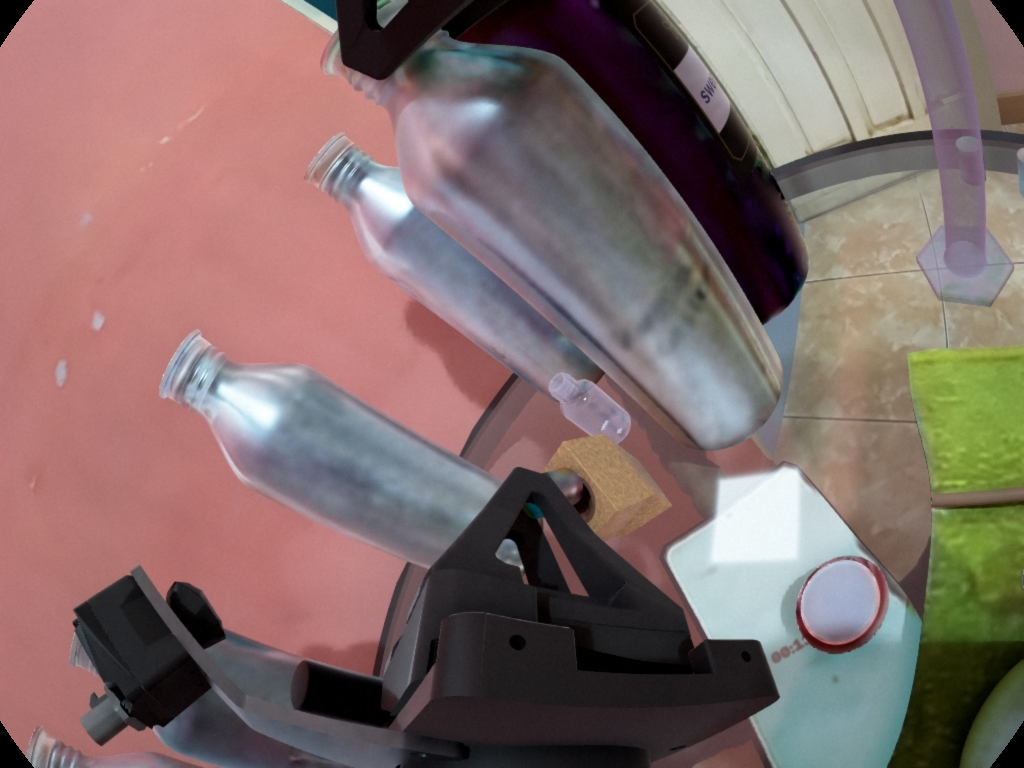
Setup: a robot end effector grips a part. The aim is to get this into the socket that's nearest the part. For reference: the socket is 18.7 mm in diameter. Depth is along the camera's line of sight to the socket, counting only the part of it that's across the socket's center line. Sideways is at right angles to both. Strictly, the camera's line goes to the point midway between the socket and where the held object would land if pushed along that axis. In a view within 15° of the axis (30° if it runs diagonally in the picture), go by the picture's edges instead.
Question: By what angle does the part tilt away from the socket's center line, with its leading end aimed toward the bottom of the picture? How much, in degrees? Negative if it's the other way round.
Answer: -2

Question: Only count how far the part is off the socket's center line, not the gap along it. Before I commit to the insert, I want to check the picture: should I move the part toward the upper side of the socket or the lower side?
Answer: Move it toward the lower side in the picture.

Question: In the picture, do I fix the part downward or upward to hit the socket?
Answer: Fix it downward in the picture.

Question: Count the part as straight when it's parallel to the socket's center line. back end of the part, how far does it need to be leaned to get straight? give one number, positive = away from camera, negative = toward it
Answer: +7°

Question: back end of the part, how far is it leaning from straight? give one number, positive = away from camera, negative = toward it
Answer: -7°

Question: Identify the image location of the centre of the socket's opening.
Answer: (574, 500)

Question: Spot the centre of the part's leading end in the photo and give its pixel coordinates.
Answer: (566, 486)

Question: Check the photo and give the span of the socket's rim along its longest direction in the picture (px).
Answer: 44 px

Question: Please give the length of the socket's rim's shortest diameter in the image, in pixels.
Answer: 32 px

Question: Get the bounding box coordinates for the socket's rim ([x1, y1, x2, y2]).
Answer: [558, 478, 591, 521]

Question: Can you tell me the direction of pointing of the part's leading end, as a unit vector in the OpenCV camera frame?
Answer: [0.67, -0.02, 0.74]

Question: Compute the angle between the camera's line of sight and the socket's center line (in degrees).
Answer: 44°

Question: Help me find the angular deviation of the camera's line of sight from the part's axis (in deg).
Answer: 37°

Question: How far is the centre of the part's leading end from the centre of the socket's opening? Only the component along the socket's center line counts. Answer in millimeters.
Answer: 3.2 mm

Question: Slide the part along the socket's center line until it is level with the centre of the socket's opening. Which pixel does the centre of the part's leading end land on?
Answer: (571, 485)
